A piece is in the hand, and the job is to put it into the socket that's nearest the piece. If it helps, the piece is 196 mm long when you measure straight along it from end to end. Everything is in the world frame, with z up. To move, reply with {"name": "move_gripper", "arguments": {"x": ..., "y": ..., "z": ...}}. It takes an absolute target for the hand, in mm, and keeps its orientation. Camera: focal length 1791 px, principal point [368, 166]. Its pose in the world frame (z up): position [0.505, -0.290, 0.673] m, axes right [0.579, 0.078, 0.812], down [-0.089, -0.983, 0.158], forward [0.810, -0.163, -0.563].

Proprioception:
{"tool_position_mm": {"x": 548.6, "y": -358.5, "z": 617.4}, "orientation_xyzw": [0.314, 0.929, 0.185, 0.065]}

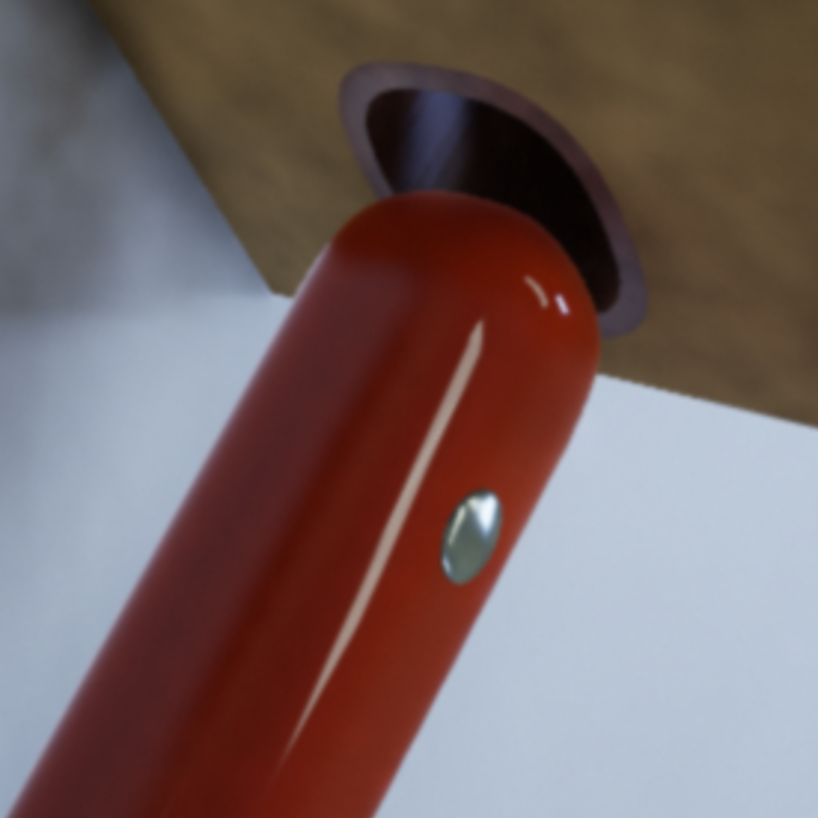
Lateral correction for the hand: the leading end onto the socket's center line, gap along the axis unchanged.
{"name": "move_gripper", "arguments": {"x": 549.6, "y": -359.6, "z": 614.5}}
